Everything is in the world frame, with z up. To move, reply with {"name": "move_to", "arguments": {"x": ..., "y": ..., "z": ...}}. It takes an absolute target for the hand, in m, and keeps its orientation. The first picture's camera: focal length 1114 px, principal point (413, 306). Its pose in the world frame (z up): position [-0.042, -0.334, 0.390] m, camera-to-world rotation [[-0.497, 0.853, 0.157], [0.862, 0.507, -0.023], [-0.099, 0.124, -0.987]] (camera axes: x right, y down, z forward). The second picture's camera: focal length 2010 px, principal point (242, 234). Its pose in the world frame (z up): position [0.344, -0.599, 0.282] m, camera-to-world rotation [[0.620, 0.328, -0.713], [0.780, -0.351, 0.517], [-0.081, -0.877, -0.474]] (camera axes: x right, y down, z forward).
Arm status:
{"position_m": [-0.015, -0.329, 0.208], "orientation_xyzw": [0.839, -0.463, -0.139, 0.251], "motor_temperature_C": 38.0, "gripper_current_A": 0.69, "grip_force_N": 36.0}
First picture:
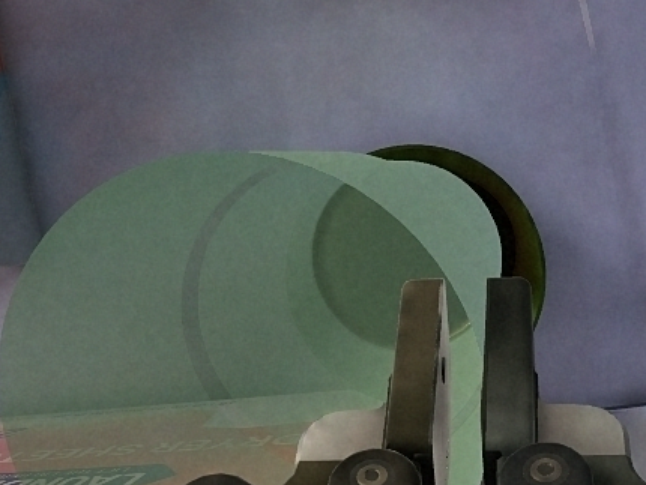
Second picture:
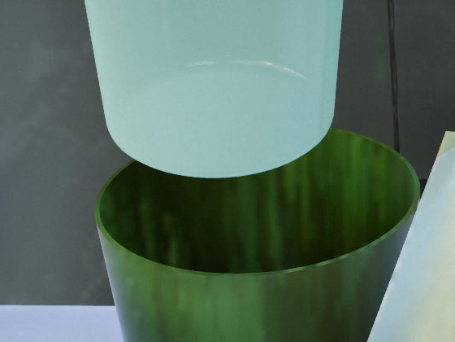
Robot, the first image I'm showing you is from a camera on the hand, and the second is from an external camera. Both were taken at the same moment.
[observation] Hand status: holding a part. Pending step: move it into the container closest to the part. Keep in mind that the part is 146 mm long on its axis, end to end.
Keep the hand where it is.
{"name": "move_to", "arguments": {"x": -0.015, "y": -0.329, "z": 0.208}}
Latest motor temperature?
38.0 C
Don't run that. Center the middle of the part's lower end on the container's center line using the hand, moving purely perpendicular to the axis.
{"name": "move_to", "arguments": {"x": -0.009, "y": -0.325, "z": 0.208}}
